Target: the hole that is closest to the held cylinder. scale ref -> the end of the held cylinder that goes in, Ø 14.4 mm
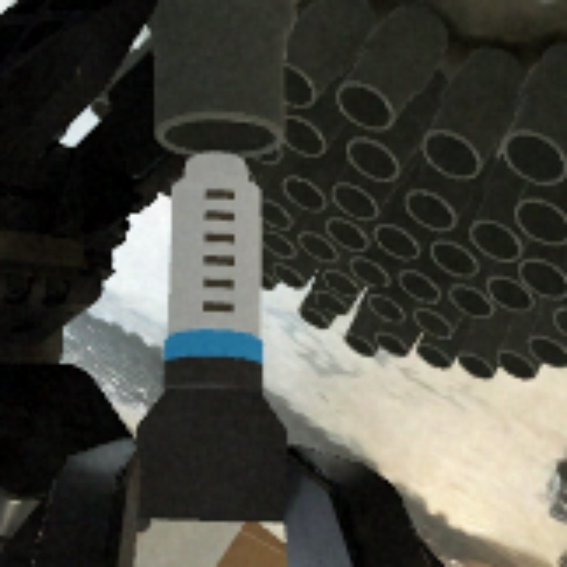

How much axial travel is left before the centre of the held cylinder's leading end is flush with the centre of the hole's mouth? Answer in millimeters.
3 mm

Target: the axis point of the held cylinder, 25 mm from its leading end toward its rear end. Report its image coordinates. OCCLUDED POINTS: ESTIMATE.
(214, 308)

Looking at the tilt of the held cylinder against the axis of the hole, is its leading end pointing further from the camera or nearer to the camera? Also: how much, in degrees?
8° further

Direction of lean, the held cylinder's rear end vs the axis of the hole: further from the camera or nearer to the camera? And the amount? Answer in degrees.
8° nearer

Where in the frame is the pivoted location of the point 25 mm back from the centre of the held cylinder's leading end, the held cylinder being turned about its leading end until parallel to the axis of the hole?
(214, 312)

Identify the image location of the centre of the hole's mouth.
(219, 139)

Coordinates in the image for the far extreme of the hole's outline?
(219, 157)

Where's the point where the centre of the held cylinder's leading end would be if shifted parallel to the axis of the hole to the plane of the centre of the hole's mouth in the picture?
(216, 146)

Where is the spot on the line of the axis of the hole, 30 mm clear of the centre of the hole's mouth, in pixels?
(217, 320)

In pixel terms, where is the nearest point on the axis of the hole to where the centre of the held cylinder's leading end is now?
(219, 159)

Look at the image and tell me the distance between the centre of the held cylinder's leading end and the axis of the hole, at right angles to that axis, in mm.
4

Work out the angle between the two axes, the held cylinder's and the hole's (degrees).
8
